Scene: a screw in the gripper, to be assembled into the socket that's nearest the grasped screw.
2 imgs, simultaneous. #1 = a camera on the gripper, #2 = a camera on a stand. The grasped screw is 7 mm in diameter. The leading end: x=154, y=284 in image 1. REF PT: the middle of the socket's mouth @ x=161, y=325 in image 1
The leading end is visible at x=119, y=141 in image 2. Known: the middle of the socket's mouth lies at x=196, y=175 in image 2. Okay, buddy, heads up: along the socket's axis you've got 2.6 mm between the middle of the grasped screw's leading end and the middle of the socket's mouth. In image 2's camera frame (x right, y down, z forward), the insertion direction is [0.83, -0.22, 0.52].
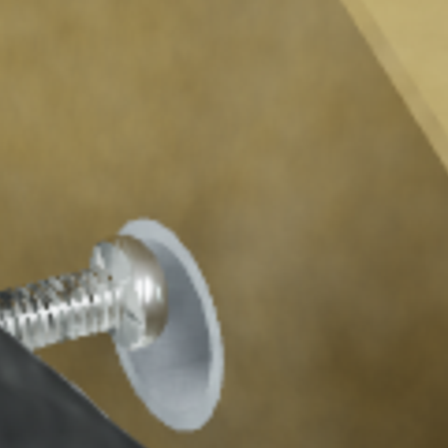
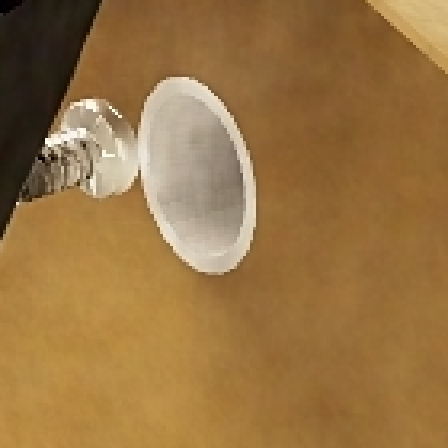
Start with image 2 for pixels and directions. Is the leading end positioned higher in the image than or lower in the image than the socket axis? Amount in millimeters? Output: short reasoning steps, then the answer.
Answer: Leading end at x=119, y=141, socket at x=196, y=175
Gap along the axis ≈ 2.6 mm
Pushed straight in, it lands at x=149, y=133
Its miss has a component of 52.5 px toward the top of the picture
Scale that way ≈ 14.32 px/mm
Offset = 52.5 / 14.32 = 3.7 mm
So: Higher, 3.7 mm

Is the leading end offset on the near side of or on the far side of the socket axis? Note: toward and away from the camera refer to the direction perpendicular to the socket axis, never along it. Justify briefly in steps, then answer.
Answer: Image 2: leading end at x=119, y=141, socket at x=196, y=175
Image 1: leading end at x=154, y=284, socket at x=161, y=325
Let g be the gap along the axis, d the offset away from image 2's camera, and s the offset downward in image 2
s ≈ -3.7 mm
In image 2 it looks 4.6 mm out along the axis: 0.84 g + 0.54 d = 4.6
In image 1 it looks -2.6 mm across the axis (down is positive): -0.91 d - 0.41 s = -2.6
Solving: g = 2.6 mm, d = 4.5 mm
So: Far side

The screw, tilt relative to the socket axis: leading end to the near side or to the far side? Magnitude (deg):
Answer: Far side, 2°
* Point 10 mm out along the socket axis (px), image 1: x=24, y=362
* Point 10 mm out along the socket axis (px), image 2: x=77, y=206
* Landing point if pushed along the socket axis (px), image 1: x=189, y=275
